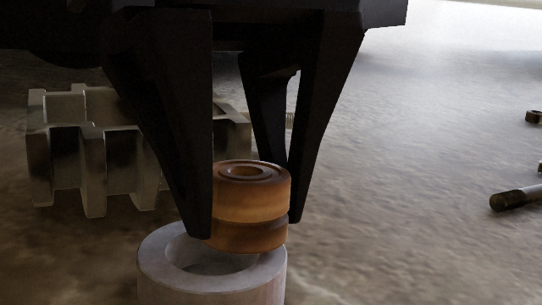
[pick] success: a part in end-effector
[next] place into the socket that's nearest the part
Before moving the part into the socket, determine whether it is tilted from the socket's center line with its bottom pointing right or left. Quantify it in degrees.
0 degrees
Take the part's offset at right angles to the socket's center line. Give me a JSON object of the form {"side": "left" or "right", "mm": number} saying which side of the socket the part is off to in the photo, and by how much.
{"side": "right", "mm": 11.0}
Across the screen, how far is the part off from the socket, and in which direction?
11.0 mm to the right
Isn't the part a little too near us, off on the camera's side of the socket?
No
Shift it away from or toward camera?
Toward
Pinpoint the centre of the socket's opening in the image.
[213, 249]
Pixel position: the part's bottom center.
[243, 237]
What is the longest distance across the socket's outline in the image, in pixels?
94
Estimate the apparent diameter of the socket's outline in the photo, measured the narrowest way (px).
48
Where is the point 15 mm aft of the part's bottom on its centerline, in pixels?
[244, 199]
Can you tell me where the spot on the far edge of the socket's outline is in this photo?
[215, 227]
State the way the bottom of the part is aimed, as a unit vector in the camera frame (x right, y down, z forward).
[-0.05, 0.97, 0.26]
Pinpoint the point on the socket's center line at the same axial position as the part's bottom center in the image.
[213, 243]
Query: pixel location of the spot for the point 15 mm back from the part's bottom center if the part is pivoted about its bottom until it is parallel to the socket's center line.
[244, 200]
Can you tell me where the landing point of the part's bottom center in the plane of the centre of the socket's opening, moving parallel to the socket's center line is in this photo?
[242, 243]
